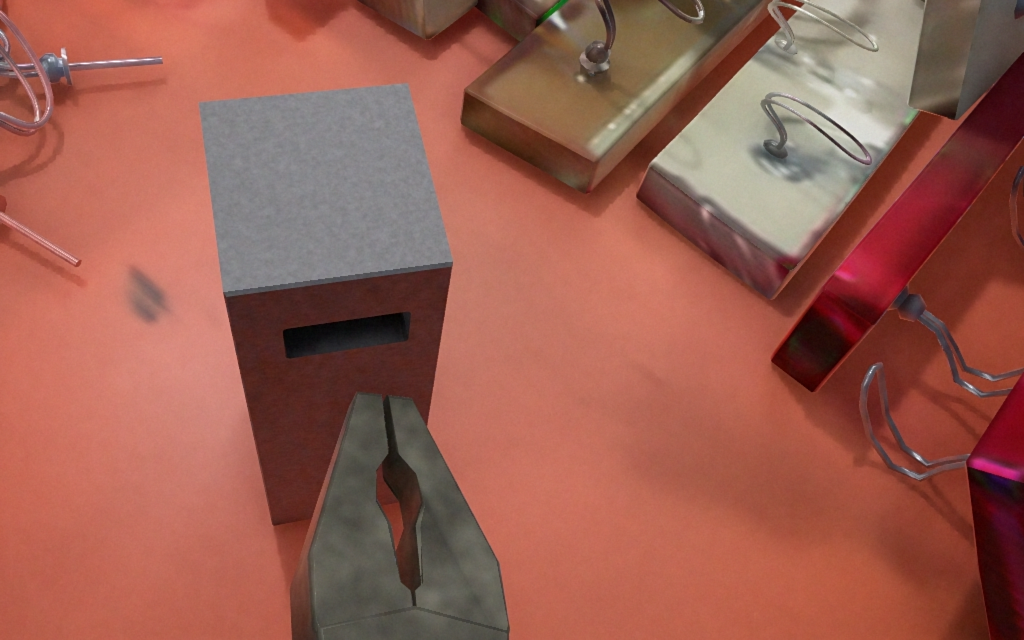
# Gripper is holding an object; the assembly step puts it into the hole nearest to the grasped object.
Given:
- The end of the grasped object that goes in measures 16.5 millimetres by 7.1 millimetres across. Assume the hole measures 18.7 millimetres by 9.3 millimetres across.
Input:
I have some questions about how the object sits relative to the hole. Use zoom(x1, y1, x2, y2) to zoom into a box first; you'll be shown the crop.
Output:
zoom(10, 100, 550, 640)
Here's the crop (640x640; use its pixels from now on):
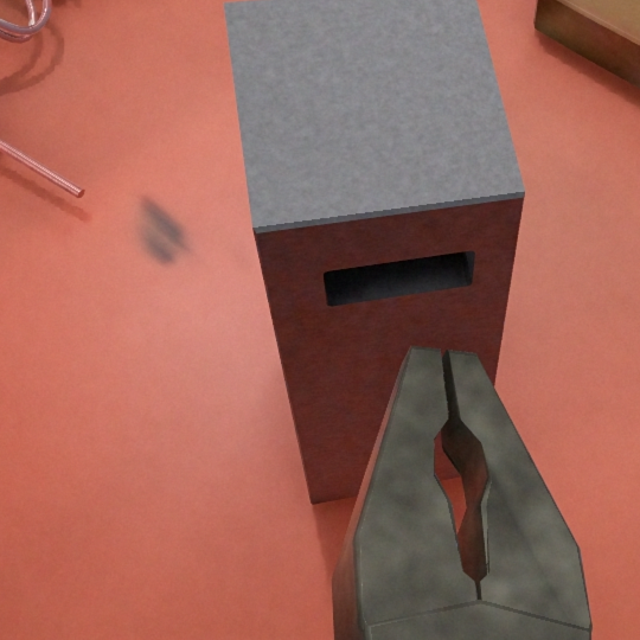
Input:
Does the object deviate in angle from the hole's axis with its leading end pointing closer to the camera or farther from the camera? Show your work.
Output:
If it were straight, the object would be seen about 66° from end-on
It's seen about 55° from end-on
Its rear end leans 66 - 55 = 11° closer to the camera, so its leading end points farther from the camera
Final answer: farther
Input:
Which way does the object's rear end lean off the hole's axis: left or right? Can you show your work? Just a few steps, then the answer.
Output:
Leading end at (438,358)
20 mm back along its center line: (452,506)
If it were straight, that would be at (470,517)
The difference has a component of 15.8 px left
At about 9.1 px/mm, that's 15.8 / 9.1 = 1.7 mm
Its rear end leans asin(1.7 / 20) = 5° that way, so its leading end points right
Final answer: left
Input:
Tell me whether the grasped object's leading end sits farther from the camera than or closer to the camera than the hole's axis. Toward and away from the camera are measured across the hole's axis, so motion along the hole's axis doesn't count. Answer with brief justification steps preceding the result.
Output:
Leading end at (438,358), hole at (400,278)
Gap along the axis ≈ 12.5 mm
Pushed straight in, it lands at (420,268)
Its miss has a component of 6.2 px closer to the camera
Scale that way ≈ 3.79 px/mm
Offset = 6.2 / 3.79 = 1.6 mm
Final answer: closer
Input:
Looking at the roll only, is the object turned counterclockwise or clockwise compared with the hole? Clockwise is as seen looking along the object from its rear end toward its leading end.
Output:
clockwise
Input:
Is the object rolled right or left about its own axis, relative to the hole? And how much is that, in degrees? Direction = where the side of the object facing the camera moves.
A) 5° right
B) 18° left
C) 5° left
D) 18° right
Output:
D
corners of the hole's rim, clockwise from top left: (322,271), (475,249), (472,285), (327,307)
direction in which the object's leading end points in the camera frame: [-0.16, -0.76, 0.63]
